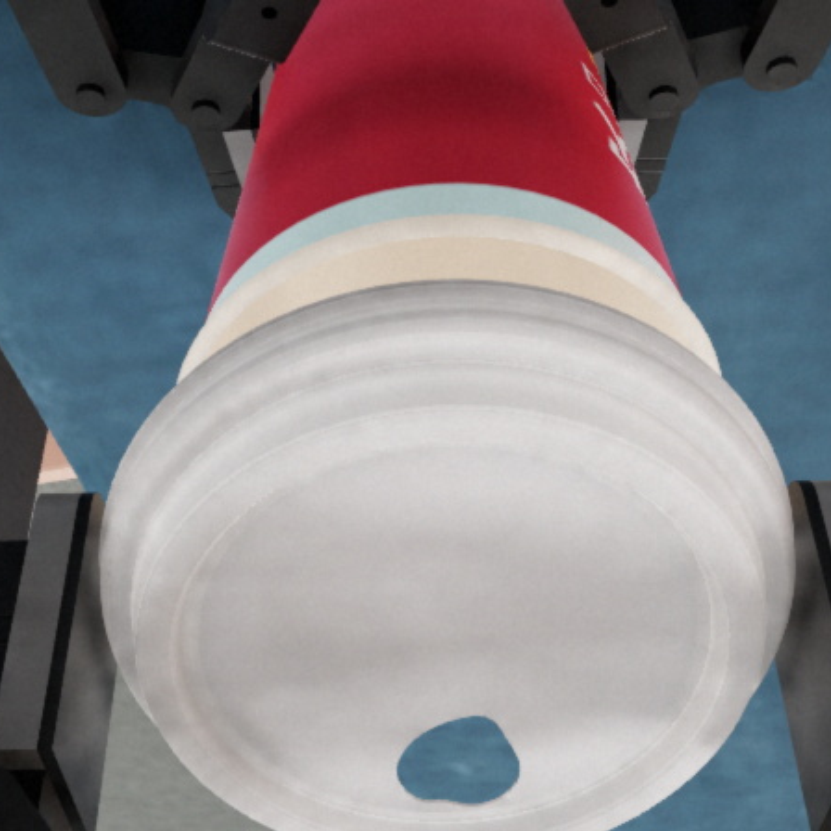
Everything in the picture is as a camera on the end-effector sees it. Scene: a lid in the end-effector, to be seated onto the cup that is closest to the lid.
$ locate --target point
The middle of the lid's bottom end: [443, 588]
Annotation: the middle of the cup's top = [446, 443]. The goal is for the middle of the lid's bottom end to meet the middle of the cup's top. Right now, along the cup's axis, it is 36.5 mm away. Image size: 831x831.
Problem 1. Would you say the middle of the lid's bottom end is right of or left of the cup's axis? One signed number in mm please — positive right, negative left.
-1.2
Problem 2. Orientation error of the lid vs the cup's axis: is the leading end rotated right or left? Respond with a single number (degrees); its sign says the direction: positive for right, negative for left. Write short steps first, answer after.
Leading end at [443, 588]
10 mm back along its center line: [446, 644]
If it were straight, that would be at [445, 657]
The difference has a component of 1.1 px right
At about 8.61 px/mm, that's 1.1 / 8.61 = 0.1 mm
Its tail end leans asin(0.1 / 10) = 1° that way, so its leading end points left
Answer: -1
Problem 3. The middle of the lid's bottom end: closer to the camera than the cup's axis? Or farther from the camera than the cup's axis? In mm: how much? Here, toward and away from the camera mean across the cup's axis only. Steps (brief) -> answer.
Leading end at [443, 588], cup at [446, 443]
Gap along the axis ≈ 36.5 mm
Pushed straight on, it lands at [435, 372]
Its miss has a component of 70.6 px closer to the camera
Scale that way ≈ 4.91 px/mm
Offset = 70.6 / 4.91 = 14.4 mm
Answer: Closer, 14.4 mm
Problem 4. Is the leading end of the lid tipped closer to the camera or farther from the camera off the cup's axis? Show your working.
Leading end at [443, 588]
10 mm back along its center line: [446, 644]
If it were straight, that would be at [445, 657]
The difference has a component of 10.9 px closer to the camera
At about 4.72 px/mm, that's 10.9 / 4.72 = 2.3 mm
Its tail end leans asin(2.3 / 10) = 13° that way, so its leading end points farther from the camera
Answer: Farther
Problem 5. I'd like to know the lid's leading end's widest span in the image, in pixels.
691 px
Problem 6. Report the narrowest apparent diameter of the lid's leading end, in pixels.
528 px
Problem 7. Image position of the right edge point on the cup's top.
[723, 430]
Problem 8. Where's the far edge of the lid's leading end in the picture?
[453, 809]
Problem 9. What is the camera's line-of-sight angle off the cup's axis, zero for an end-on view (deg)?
48°
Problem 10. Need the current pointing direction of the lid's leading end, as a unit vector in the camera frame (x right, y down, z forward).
[0.01, -0.65, 0.76]
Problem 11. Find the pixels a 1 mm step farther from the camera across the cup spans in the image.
4.6
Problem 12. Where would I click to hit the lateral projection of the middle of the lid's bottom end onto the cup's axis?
[454, 652]
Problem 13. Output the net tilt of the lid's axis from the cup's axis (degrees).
13°
